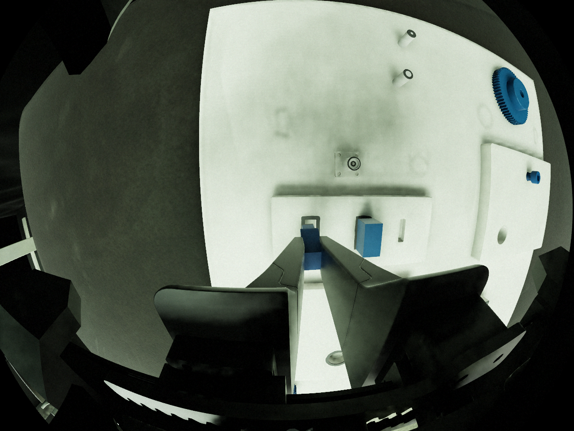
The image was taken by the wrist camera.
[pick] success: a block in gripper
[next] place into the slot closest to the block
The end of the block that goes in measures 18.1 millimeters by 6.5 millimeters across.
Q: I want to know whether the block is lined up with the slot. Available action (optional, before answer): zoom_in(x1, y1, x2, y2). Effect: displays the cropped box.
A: zoom_in(250, 200, 350, 300)
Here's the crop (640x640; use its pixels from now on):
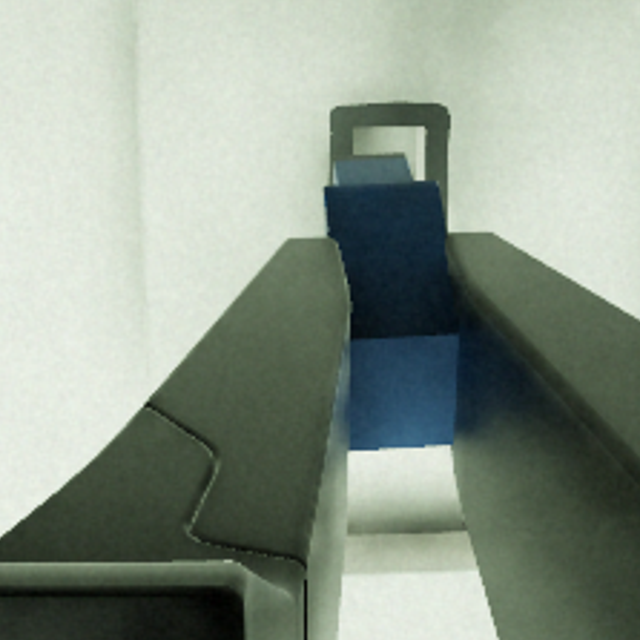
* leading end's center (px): (370, 247)
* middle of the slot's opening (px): (388, 219)
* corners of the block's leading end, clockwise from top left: (332, 156), (405, 152), (405, 333), (336, 336)
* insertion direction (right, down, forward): [0.02, -0.19, 0.98]
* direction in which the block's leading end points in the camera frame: [0.00, -0.33, 0.95]
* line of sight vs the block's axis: 26 degrees
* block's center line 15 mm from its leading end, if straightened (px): (384, 302)
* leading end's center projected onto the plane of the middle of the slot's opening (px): (359, 204)
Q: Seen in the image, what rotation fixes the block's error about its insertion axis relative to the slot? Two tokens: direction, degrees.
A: clockwise 2
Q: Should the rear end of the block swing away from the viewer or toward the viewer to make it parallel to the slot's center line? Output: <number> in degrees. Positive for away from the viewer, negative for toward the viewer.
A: -8
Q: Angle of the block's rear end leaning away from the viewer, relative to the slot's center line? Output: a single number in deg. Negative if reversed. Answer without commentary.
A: 8
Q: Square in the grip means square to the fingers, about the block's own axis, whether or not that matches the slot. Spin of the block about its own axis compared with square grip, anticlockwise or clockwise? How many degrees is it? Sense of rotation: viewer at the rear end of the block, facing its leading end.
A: 1 degree anticlockwise
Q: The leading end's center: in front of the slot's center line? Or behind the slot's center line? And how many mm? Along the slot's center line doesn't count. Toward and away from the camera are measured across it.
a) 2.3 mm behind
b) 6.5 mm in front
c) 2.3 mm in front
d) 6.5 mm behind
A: c
